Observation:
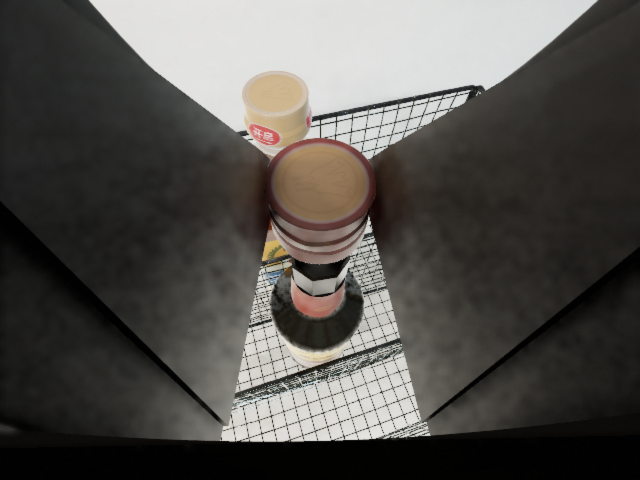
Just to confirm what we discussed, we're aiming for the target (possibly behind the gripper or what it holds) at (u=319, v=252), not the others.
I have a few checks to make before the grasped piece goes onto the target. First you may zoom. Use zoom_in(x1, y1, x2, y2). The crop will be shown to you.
zoom_in(230, 110, 430, 310)
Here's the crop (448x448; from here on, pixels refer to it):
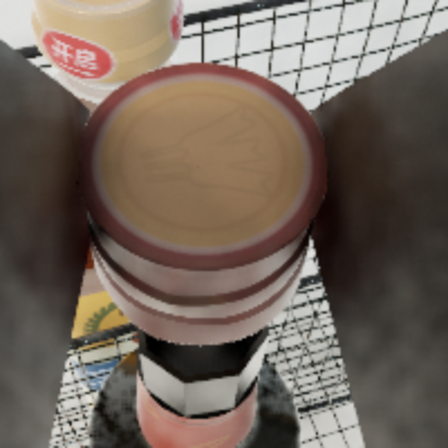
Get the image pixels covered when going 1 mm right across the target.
5.2
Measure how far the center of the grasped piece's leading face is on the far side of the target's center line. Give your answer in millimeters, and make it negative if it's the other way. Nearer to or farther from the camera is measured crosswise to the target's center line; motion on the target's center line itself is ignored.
-3
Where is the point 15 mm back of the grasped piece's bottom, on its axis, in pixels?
(200, 199)
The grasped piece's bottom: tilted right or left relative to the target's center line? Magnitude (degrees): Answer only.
0°
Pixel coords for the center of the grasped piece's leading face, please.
(200, 253)
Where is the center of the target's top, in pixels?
(201, 318)
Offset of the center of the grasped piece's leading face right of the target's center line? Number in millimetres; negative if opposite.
-1
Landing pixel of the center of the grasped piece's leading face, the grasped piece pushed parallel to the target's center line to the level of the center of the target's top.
(197, 329)
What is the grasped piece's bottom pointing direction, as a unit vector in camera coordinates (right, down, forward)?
[-0.01, 0.44, 0.90]
